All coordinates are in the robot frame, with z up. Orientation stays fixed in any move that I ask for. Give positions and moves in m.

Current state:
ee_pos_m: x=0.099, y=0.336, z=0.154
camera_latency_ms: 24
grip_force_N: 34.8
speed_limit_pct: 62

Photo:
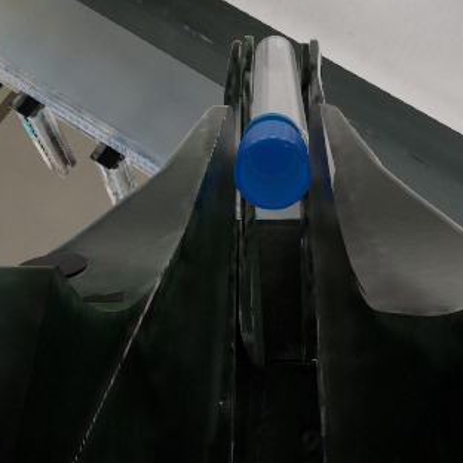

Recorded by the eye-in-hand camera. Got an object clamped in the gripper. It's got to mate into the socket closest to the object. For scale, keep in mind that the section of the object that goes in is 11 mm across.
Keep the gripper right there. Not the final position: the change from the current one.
x=0.000, y=0.000, z=0.000
